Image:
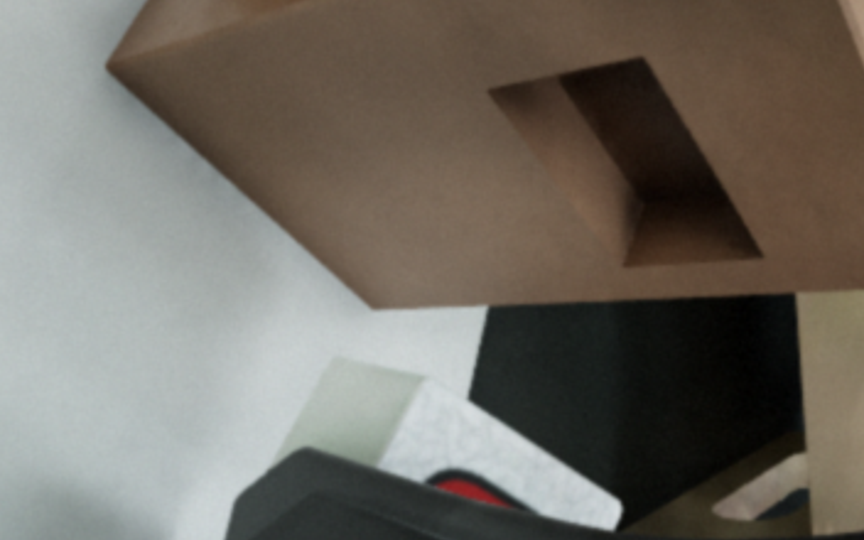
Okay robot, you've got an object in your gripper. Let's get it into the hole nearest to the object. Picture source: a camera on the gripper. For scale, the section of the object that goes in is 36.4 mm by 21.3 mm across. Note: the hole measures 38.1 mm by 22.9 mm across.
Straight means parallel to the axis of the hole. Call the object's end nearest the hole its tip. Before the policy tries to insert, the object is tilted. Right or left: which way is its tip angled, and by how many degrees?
Right, 7 degrees

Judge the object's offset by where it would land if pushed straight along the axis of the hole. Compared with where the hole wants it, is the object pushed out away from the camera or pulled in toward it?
Pushed out

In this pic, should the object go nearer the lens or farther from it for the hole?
Nearer

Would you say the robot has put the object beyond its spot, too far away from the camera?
Yes

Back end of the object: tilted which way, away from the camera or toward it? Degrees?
Away from the camera, 12°

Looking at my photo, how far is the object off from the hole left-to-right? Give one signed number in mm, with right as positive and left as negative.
-7.0 mm

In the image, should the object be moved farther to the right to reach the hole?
Yes
